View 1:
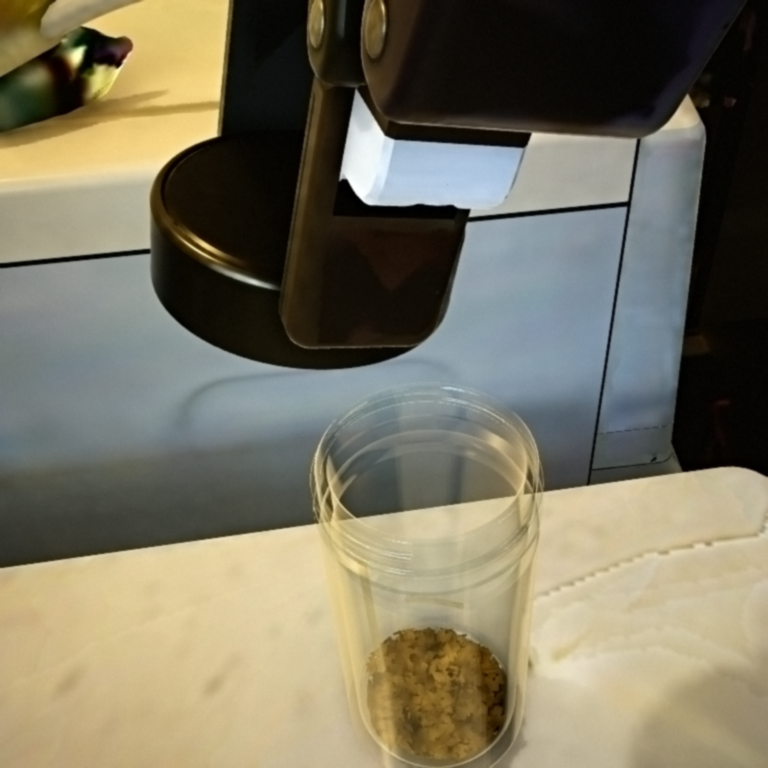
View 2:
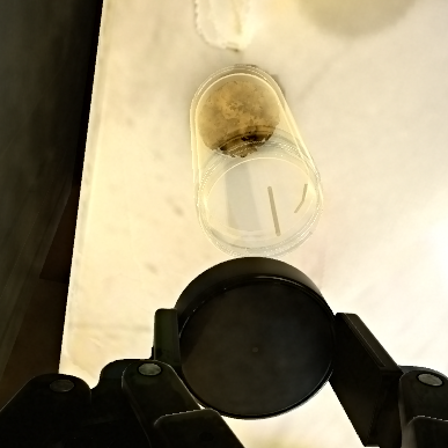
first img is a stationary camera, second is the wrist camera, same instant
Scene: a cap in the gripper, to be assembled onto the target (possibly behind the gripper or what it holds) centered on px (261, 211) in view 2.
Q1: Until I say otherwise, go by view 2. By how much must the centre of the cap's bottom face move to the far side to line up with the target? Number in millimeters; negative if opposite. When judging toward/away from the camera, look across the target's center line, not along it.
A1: -16.5
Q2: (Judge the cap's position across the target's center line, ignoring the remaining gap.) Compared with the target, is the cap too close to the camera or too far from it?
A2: Too far
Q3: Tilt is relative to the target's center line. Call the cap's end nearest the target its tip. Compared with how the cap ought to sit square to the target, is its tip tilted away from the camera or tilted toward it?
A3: Away from the camera
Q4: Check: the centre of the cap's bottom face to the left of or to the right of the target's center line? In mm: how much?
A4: Left, 10.8 mm
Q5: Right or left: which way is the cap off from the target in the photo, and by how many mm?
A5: Left, 10.8 mm
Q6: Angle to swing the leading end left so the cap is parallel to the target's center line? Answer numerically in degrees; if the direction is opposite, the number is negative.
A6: -4.7
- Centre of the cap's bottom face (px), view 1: [303, 274]
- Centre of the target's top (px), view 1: [426, 453]
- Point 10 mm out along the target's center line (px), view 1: [425, 417]
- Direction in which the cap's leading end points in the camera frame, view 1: [-0.15, 0.76, 0.63]
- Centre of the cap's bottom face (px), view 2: [248, 329]
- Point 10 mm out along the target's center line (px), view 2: [264, 225]
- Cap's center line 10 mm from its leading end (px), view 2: [253, 345]
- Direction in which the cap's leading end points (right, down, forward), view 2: [-0.01, -0.43, 0.90]
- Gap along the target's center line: 43.9 mm
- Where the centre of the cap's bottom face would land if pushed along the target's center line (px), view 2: [238, 254]
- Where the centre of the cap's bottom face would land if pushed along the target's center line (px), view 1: [327, 456]
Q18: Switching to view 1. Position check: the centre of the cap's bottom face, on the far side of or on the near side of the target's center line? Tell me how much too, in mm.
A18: Far side, 1.5 mm
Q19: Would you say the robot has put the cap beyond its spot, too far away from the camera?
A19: Yes
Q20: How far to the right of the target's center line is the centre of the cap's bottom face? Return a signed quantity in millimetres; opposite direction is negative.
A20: -19.7
